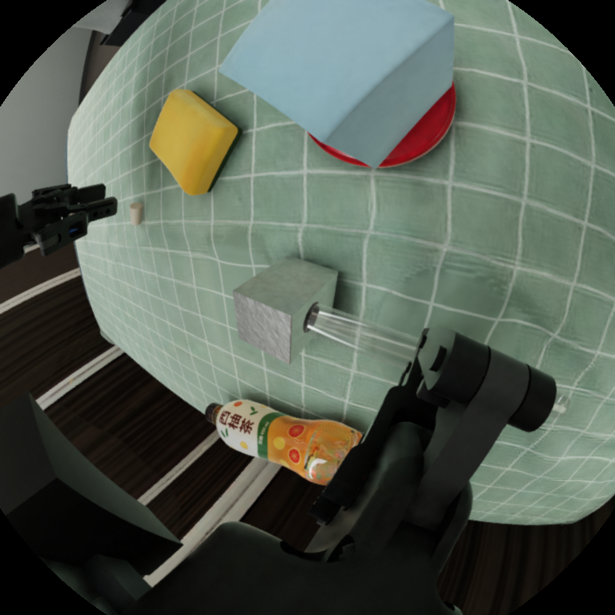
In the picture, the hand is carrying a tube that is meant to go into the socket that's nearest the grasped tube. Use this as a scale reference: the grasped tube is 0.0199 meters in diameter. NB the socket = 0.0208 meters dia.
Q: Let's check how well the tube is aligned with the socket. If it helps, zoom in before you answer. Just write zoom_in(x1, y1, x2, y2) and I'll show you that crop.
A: zoom_in(260, 230, 430, 400)
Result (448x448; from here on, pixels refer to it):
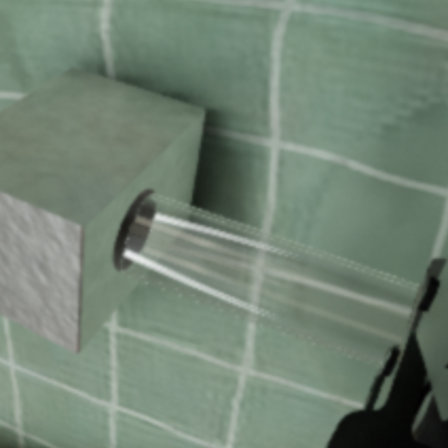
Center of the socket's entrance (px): (135,230)
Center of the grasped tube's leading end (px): (138,233)
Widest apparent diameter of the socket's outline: 88 px
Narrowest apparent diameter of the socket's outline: 29 px
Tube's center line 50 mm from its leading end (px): (346,307)
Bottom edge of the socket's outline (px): (118,271)
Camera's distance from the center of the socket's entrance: 15.7 cm
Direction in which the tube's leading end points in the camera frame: [-0.91, -0.32, 0.27]
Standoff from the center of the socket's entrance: 0.2 cm
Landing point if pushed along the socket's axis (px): (131,230)
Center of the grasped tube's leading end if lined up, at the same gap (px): (142,233)
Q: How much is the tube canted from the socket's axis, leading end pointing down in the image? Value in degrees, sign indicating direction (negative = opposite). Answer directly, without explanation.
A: 2
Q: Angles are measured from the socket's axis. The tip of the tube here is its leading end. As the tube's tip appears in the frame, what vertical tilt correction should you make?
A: Tip tilted up
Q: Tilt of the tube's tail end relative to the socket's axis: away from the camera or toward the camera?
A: Away
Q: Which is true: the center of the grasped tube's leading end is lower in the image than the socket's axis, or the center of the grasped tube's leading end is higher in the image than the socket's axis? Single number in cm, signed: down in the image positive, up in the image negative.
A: 0.0
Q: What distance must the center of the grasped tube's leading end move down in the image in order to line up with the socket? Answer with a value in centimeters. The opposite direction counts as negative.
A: 0.0
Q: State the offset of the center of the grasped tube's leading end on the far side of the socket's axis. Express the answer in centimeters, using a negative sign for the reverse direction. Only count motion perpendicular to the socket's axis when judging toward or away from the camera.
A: -0.3
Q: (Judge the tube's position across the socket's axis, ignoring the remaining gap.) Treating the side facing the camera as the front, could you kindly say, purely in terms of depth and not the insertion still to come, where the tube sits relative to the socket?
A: In front of it
